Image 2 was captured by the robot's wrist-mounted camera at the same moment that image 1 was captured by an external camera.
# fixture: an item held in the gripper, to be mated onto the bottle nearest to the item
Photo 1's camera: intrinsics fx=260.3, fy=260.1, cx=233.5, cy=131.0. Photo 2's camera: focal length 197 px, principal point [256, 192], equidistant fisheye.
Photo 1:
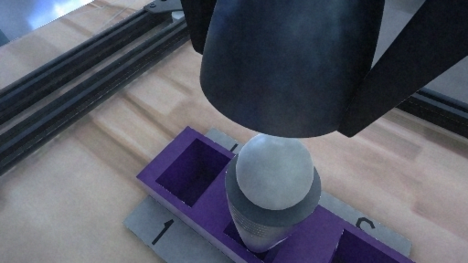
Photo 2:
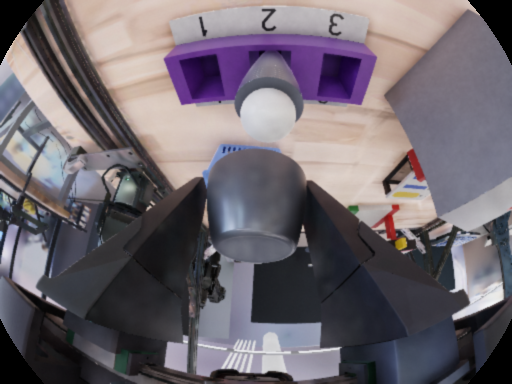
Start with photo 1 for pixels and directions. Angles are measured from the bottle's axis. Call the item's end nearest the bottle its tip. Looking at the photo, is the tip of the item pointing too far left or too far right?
It's pointing too far left.

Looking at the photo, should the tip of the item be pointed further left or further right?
It should be pointed further right.

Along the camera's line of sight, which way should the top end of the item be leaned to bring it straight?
Toward the camera

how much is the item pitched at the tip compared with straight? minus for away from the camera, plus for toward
+9°

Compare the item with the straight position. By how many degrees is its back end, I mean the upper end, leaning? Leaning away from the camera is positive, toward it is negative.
+9°

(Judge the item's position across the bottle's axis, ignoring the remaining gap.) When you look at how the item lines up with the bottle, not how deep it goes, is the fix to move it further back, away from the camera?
No

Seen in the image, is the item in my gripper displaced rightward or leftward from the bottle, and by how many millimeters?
Leftward, 4.0 mm
